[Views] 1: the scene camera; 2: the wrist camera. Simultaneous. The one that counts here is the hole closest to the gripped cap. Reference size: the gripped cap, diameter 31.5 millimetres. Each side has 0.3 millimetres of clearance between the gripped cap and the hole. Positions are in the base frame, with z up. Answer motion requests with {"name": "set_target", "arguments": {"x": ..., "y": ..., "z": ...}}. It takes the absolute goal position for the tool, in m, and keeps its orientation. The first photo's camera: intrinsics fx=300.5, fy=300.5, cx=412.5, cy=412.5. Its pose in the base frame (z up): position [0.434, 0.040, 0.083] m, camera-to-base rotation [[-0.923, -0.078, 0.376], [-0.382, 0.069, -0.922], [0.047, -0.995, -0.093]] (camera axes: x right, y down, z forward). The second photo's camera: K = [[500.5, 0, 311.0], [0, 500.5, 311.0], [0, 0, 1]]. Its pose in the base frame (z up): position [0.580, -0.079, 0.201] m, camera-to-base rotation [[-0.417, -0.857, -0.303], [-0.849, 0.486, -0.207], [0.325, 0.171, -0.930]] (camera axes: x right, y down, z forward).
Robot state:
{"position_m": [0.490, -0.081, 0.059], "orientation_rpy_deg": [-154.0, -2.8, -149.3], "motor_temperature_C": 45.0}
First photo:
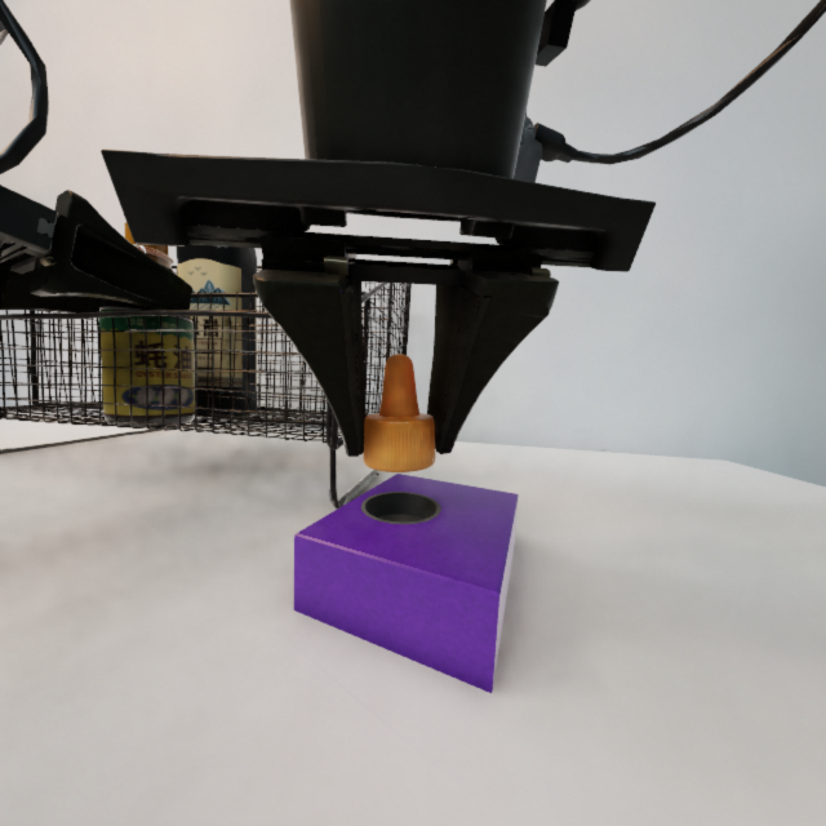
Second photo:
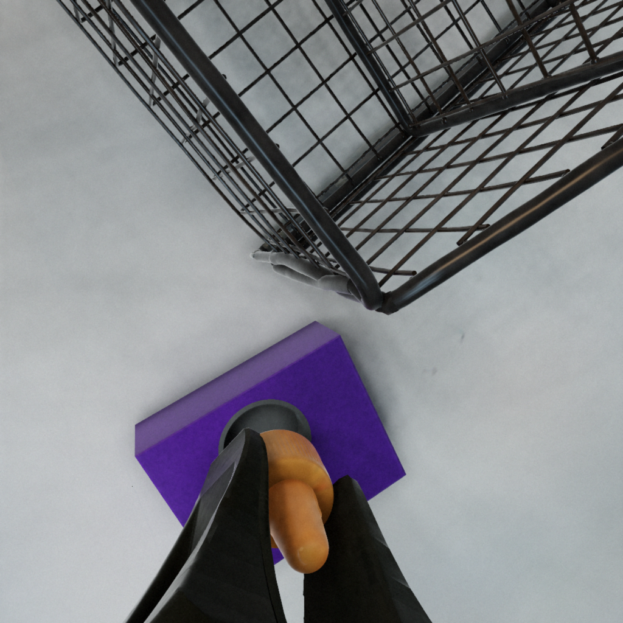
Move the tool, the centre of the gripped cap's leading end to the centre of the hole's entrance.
{"name": "set_target", "arguments": {"x": 0.489, "y": -0.083, "z": 0.038}}
